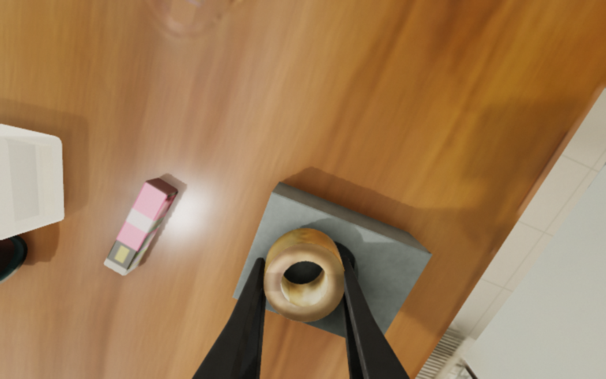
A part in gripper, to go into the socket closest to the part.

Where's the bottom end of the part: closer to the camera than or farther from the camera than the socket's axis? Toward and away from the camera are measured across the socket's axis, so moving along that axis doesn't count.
Closer
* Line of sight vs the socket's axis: 35°
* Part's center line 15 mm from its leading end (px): (301, 281)
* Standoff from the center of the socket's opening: 0.09 cm
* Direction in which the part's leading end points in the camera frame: [0.02, -0.23, 0.97]
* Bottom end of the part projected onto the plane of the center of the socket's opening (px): (302, 263)
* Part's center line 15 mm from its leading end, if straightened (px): (300, 281)
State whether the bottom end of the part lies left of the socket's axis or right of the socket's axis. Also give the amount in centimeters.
Left, 0.99 cm
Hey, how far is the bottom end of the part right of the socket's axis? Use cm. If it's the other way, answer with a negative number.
-0.99
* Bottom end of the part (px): (301, 264)
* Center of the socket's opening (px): (318, 277)
